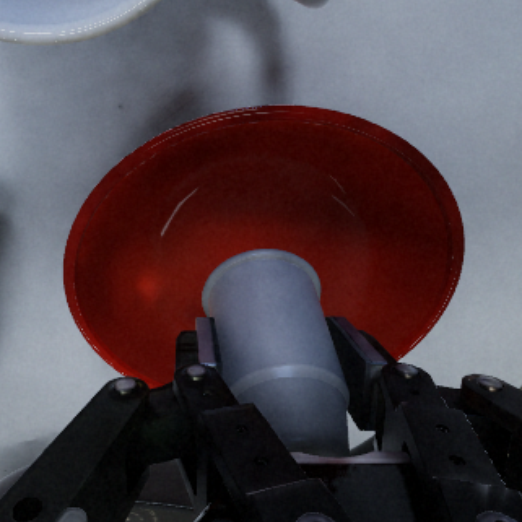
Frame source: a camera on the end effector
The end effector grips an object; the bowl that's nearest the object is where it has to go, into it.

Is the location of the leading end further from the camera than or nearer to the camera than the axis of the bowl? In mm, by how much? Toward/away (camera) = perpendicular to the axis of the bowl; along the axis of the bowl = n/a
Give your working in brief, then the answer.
Leading end at (260, 293), bowl at (260, 297)
Gap along the axis ≈ 4.5 mm
Pushed straight in, it lands at (258, 285)
Its miss has a component of 11.6 px nearer to the camera
Scale that way ≈ 1.79 px/mm
Offset = 11.6 / 1.79 = 6.5 mm
=> 6.5 mm nearer
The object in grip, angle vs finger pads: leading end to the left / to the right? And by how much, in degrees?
0°
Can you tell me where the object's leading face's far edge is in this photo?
(267, 332)
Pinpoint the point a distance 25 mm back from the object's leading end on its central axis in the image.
(270, 341)
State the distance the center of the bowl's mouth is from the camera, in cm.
18.8 cm
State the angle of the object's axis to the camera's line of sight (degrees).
43
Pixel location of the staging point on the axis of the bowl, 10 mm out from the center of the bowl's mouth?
(263, 314)
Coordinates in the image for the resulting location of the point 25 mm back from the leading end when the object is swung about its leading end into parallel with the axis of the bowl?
(269, 341)
